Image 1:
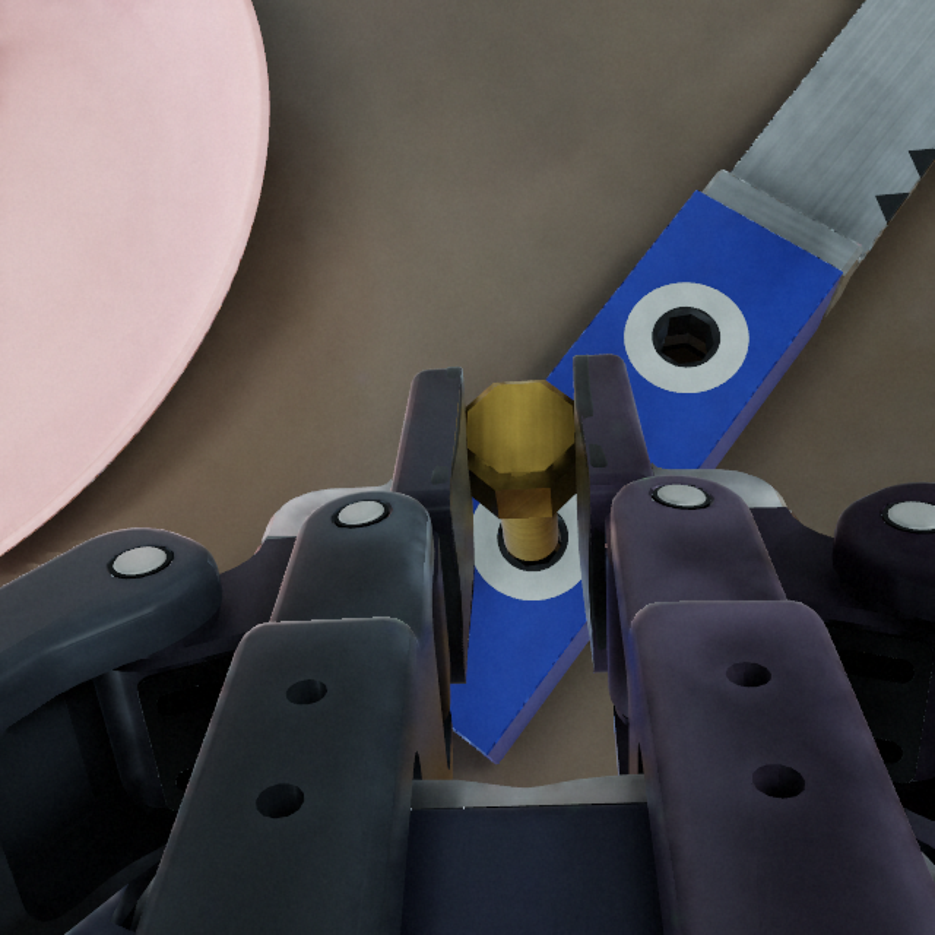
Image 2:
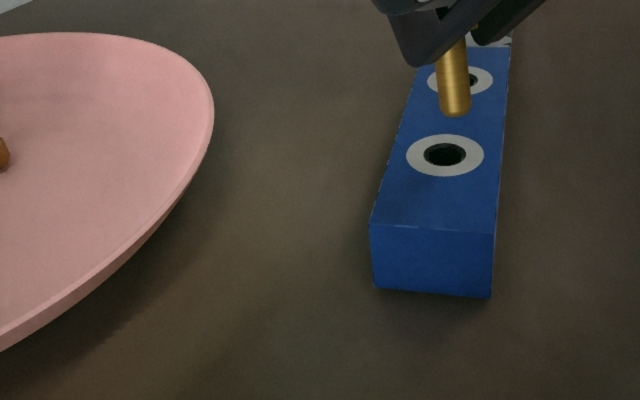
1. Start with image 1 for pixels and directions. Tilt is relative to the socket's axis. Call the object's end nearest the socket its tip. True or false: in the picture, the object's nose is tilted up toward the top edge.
False
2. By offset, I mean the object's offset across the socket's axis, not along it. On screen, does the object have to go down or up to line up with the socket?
Up
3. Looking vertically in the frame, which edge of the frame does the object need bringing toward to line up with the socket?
The top edge
